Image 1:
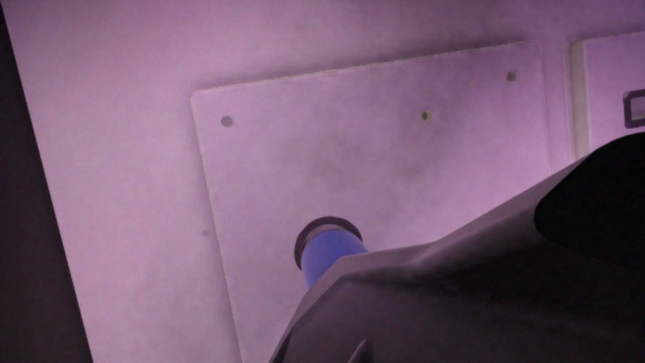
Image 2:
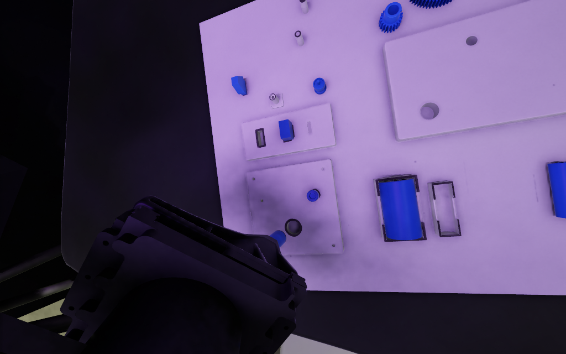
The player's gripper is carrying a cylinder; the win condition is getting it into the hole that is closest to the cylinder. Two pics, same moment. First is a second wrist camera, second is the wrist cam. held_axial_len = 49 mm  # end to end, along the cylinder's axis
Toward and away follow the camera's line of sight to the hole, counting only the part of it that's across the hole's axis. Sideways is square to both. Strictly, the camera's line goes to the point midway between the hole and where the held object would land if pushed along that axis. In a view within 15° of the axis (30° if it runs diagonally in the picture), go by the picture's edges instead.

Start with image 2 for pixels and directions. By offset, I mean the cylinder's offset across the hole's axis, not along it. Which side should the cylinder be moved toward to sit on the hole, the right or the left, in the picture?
right

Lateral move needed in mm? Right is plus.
7.5 mm

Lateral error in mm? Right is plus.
-7.5 mm

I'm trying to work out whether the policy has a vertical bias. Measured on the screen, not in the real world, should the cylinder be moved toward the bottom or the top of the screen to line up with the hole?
Top

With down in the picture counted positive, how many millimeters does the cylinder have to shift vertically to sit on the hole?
-3.5 mm

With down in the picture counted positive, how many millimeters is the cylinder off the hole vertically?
3.5 mm
